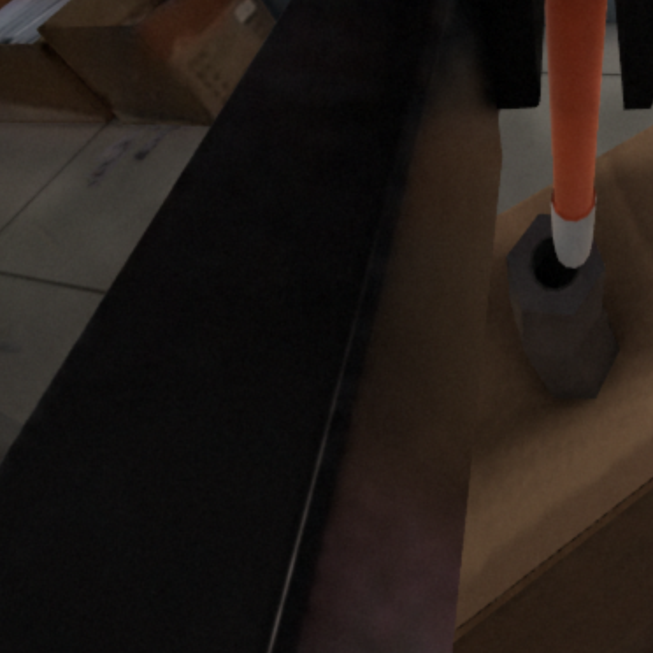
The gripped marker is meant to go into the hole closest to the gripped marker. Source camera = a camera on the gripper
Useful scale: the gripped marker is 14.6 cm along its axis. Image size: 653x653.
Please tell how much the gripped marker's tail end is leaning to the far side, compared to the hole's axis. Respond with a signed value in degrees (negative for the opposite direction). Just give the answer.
-8.9
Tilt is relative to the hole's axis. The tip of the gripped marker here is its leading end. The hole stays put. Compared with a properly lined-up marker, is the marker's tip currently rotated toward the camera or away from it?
The tip is rotated 8.9° away from the camera.
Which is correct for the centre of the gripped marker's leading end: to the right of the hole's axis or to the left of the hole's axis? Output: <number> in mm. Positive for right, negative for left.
+4
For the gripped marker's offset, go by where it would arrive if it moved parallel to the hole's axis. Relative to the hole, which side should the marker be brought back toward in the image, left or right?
Left
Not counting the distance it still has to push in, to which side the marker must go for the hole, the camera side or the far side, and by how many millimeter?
To the far side, 5 mm.
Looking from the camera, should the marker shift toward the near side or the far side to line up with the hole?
Far side
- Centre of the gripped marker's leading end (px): (573, 249)
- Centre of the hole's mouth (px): (555, 261)
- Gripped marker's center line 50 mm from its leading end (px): (574, 179)
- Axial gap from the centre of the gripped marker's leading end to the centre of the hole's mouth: 18 mm
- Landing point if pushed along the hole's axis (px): (572, 280)
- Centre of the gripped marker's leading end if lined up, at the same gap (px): (555, 230)
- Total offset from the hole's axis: 6 mm
